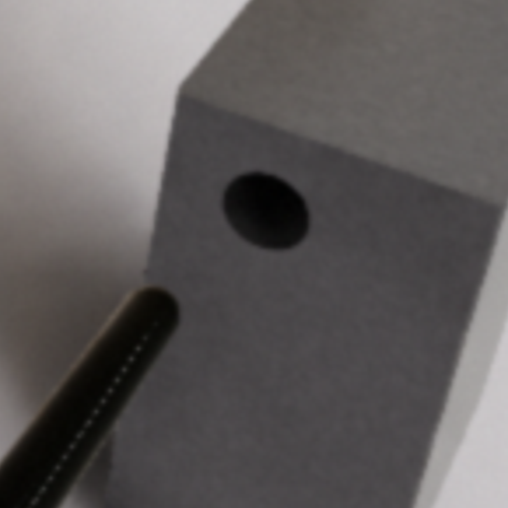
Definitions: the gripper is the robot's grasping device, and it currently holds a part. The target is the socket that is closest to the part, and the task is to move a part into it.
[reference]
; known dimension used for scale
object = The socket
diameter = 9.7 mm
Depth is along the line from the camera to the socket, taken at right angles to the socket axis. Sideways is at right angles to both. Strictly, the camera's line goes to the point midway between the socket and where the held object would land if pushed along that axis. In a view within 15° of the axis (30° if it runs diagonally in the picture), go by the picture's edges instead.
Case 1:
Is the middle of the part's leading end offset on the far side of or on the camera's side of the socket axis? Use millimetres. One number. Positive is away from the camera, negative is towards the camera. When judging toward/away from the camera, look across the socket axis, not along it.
-3.8
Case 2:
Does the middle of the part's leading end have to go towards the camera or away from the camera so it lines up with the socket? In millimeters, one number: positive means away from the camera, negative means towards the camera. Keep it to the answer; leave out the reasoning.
3.8
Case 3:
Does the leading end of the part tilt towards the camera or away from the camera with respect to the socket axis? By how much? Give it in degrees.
0 degrees
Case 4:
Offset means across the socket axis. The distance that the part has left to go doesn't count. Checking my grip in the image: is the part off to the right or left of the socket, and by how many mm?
Left, 3.5 mm
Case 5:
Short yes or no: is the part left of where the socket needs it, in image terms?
Yes
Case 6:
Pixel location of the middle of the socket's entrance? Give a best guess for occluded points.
(265, 211)
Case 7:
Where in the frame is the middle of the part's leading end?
(162, 299)
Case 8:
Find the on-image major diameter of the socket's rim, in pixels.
92 px
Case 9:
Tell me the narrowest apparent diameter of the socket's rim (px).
70 px
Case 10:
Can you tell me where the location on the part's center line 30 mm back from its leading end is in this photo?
(26, 491)
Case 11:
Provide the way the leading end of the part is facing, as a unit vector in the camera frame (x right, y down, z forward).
[0.51, -0.44, 0.74]
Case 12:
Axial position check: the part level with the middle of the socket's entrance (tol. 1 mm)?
no
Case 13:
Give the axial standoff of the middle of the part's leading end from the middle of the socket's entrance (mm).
25.0 mm
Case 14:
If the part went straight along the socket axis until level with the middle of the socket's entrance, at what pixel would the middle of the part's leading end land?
(253, 170)
